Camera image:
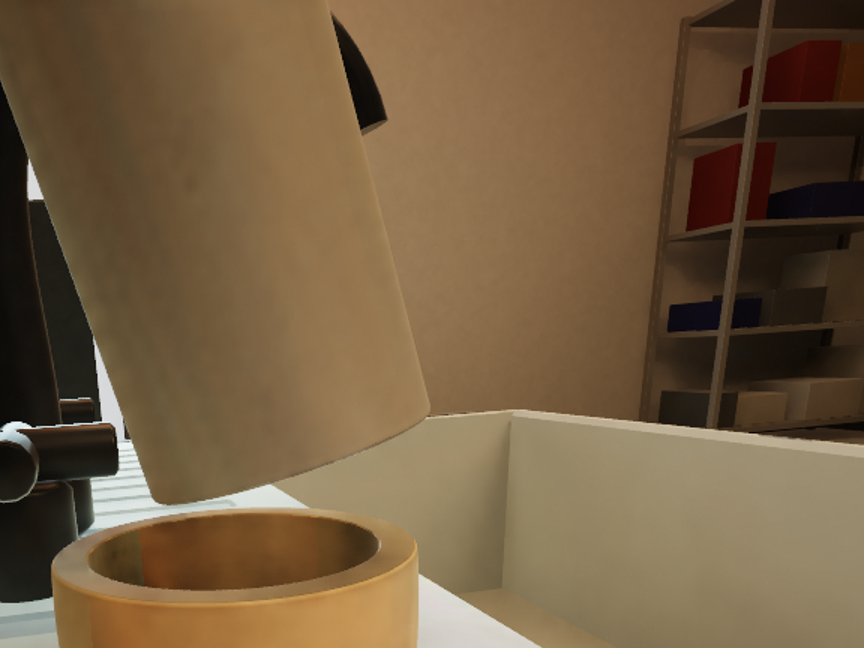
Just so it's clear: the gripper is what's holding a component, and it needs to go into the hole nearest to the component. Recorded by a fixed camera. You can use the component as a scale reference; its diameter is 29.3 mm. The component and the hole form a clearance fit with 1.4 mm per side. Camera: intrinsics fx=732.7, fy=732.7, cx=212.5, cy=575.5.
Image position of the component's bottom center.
(288, 456)

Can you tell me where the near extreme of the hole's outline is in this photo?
(227, 589)

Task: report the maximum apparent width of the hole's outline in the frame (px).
292 px

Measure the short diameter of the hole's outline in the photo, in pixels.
75 px

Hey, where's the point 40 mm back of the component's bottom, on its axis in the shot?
(156, 30)

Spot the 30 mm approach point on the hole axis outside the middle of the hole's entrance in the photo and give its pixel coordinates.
(216, 258)

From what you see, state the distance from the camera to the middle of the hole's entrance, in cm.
8.3 cm

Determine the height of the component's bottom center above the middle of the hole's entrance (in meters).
0.0102 m

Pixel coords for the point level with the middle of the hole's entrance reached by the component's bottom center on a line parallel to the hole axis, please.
(291, 551)

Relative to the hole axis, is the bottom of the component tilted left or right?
right

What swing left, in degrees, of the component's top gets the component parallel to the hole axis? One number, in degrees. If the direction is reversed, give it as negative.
-15

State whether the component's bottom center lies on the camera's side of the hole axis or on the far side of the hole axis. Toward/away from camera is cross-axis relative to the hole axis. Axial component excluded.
camera's side

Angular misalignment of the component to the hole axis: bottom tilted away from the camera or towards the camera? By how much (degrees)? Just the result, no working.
towards, 1°

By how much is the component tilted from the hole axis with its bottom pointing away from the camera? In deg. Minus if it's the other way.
-1
